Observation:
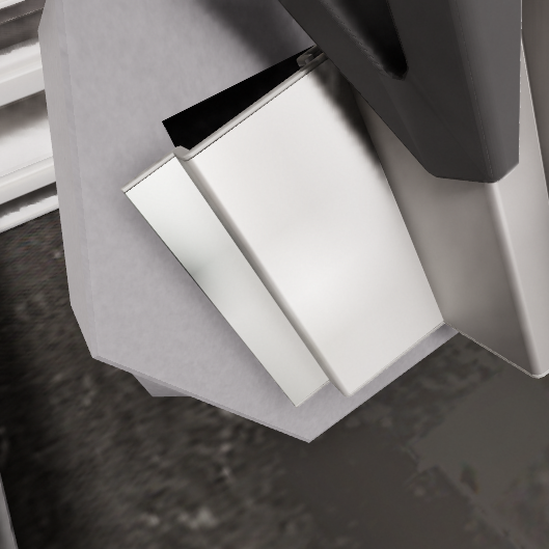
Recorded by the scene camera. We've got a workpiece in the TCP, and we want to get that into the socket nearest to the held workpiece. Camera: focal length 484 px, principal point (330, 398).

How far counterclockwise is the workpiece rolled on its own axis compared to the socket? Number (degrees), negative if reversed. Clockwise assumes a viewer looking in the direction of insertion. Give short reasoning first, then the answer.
Across its leading end, its midline runs from (223, 317) to (412, 174)
Matched to the socket, that would run from (214, 303) to (417, 190)
So it's rolled about 8° counterclockwise
=> 8
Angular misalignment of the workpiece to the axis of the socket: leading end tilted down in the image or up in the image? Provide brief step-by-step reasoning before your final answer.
Leading end at (319, 244)
30 mm back along its center line: (399, 293)
If it were straight, that would be at (415, 274)
The difference has a component of 21.6 px down in the image
At about 6.69 px/mm, that's 21.6 / 6.69 = 3.2 mm
Its rear end leans asin(3.2 / 30) = 6° that way, so its leading end points up in the image
=> up
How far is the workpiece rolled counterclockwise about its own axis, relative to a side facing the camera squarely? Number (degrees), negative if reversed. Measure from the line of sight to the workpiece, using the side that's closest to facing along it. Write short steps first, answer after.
Across its leading end, its midline runs from (223, 317) to (412, 174)
Square to the camera, that would run from (263, 347) to (382, 129)
So it's rolled about 27° clockwise
=> -27
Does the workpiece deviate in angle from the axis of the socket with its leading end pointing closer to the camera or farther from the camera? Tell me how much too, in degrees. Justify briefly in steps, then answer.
Leading end at (319, 244)
30 mm back along its center line: (399, 293)
If it were straight, that would be at (415, 274)
The difference has a component of 9.2 px closer to the camera
At about 4.87 px/mm, that's 9.2 / 4.87 = 1.9 mm
Its rear end leans asin(1.9 / 30) = 4° that way, so its leading end points farther from the camera
=> farther, 4 degrees
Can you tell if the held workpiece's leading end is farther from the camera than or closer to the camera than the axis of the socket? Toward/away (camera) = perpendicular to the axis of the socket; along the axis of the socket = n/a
closer
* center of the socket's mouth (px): (331, 213)
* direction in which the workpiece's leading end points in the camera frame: [-0.43, -0.49, 0.76]
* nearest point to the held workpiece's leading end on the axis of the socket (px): (354, 218)
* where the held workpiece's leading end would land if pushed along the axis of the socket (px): (298, 238)
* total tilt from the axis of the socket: 7 degrees
